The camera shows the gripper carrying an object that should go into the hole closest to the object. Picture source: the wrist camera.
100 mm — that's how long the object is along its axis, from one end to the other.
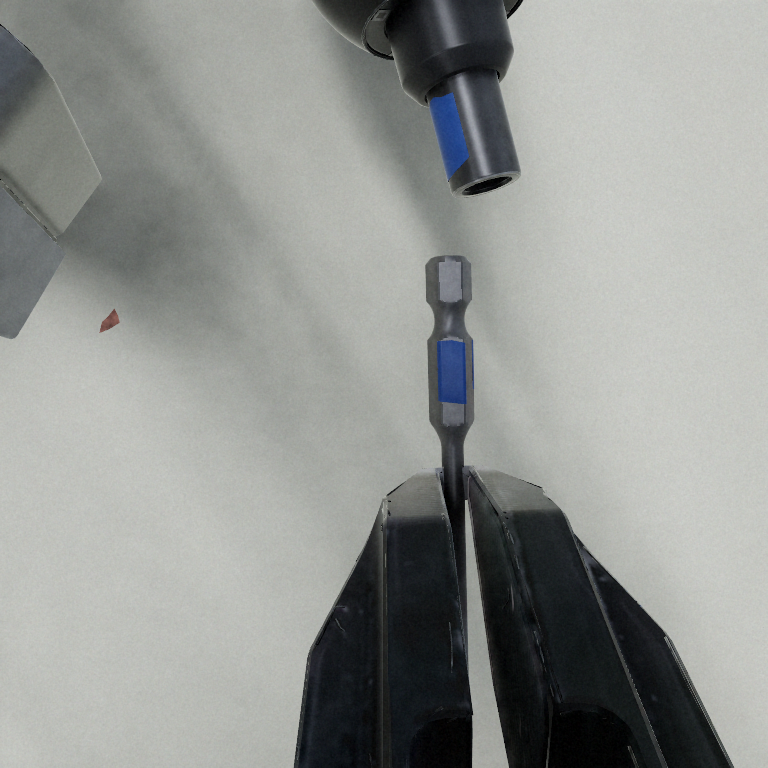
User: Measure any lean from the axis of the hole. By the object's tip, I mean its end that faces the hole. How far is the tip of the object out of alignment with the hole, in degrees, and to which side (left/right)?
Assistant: 13 degrees, right

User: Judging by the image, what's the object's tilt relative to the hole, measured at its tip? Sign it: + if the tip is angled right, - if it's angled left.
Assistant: 13°

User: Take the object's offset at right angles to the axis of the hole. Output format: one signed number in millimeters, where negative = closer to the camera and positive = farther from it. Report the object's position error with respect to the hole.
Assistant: 5.7

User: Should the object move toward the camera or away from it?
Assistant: toward

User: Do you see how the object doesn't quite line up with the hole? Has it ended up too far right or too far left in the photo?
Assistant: It's ended up too far left.

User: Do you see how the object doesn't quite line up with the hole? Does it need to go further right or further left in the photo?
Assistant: It needs to go further right.
